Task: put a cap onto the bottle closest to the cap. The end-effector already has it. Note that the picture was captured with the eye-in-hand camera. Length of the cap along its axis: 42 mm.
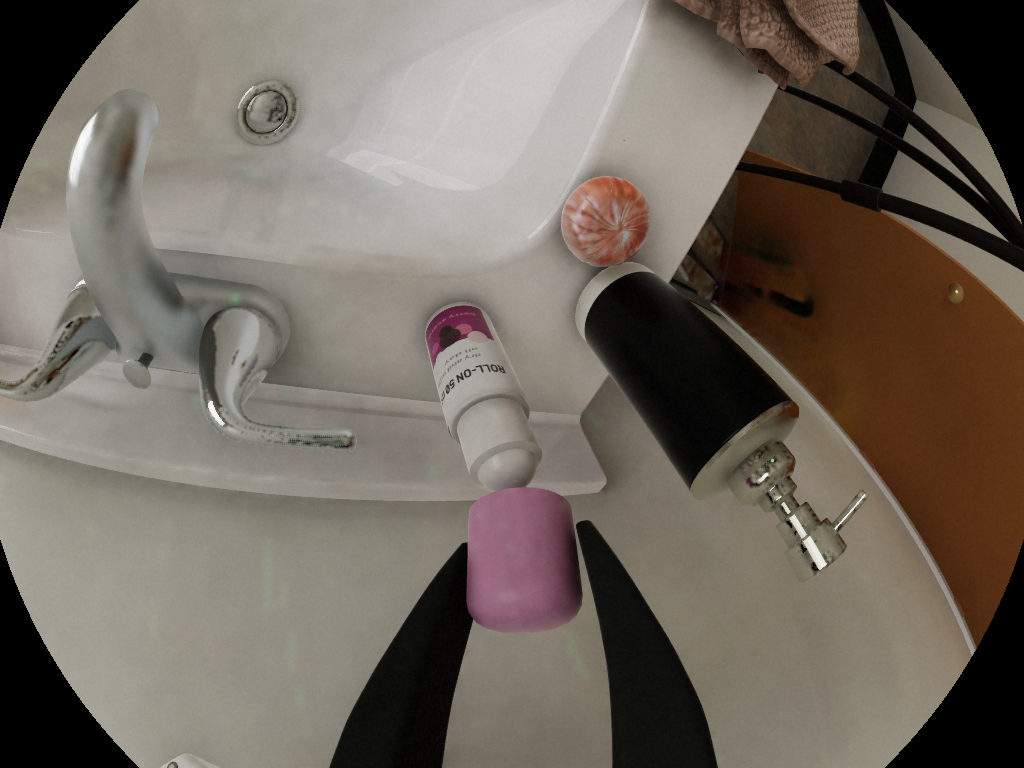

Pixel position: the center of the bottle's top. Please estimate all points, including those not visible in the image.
(515, 488)

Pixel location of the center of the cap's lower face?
(520, 515)

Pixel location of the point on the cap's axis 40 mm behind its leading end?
(525, 623)

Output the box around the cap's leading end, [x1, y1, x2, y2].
[469, 486, 571, 537]

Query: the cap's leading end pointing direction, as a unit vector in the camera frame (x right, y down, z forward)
[-0.03, -0.64, 0.77]

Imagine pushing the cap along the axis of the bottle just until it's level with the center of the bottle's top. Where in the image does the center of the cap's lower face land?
(509, 487)

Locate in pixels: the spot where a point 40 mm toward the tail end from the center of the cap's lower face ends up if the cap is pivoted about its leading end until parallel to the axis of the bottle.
(560, 618)

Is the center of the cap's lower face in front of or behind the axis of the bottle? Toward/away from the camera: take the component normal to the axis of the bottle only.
In front

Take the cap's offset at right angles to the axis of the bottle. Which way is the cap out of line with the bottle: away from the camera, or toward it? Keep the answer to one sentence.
It is out of line toward the camera.

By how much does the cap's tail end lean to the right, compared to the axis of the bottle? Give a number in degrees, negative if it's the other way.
-14.9

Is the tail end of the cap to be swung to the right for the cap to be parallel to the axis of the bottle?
Yes

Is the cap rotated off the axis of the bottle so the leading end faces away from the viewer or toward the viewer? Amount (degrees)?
Away, 7.1 degrees

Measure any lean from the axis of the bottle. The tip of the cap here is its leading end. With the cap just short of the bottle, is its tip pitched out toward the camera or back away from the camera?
Back away from the camera

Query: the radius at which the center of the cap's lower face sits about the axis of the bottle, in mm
3.3 mm
